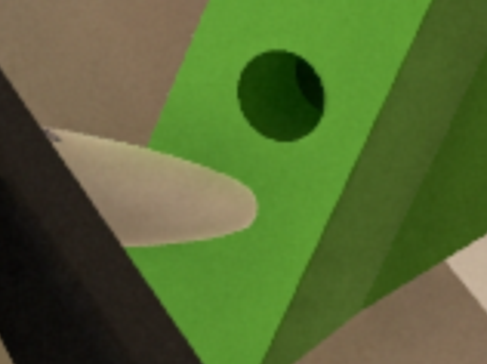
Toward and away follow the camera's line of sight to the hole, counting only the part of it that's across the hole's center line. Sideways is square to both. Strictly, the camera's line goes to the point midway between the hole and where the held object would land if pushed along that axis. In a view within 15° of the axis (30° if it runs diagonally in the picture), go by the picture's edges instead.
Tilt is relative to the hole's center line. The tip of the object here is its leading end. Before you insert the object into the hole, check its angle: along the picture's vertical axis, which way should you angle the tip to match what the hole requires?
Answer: Up

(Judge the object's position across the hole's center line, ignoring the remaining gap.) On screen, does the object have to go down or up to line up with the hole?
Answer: Up

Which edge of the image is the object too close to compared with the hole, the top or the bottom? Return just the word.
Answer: bottom

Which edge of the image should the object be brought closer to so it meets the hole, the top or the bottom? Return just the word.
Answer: top
